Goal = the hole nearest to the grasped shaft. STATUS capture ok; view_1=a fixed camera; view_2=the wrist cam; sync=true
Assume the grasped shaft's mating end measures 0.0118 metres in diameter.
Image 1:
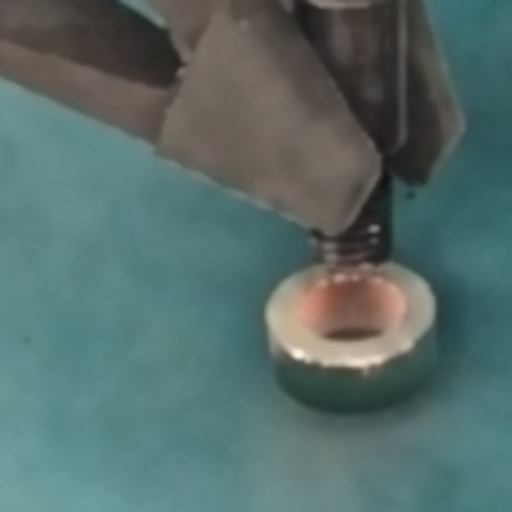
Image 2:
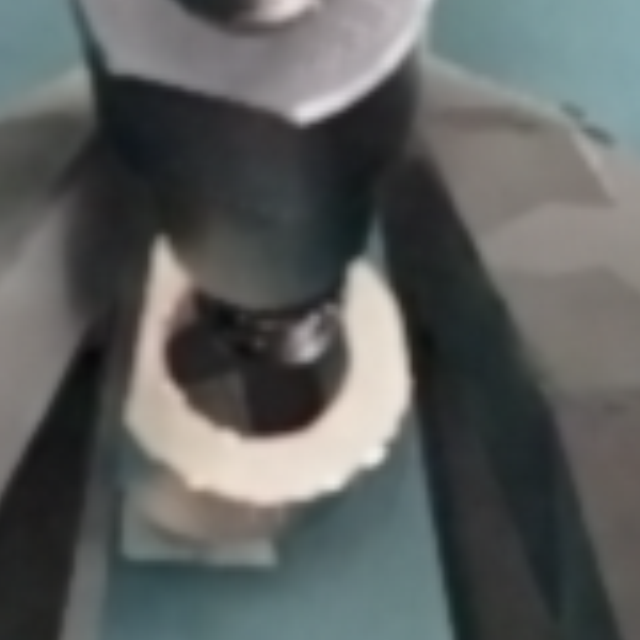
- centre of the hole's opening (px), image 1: (350, 308)
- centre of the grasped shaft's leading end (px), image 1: (349, 262)
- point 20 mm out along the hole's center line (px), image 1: (342, 197)
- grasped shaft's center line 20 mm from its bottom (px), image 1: (347, 129)
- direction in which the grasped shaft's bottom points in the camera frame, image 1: [0.02, 0.87, 0.48]
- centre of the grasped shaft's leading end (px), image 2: (274, 301)
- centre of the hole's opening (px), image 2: (257, 350)
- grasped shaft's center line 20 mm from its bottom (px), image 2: (267, 203)
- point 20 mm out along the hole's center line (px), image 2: (311, 234)
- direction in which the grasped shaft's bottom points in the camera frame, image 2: [-0.05, 0.41, 0.91]
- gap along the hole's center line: 8.4 mm
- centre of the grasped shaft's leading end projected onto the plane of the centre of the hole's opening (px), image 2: (253, 348)
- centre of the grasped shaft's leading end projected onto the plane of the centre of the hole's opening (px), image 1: (352, 307)
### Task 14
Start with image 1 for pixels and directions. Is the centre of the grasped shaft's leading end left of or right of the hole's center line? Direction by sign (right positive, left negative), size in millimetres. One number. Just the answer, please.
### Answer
0.3
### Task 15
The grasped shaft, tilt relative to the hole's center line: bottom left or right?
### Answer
left
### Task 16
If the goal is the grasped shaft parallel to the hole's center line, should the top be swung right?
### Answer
no
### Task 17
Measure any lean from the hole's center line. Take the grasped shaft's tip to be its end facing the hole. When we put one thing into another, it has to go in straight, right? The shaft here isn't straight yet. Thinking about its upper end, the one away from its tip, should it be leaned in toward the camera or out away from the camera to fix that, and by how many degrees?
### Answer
In toward the camera, 14 degrees.
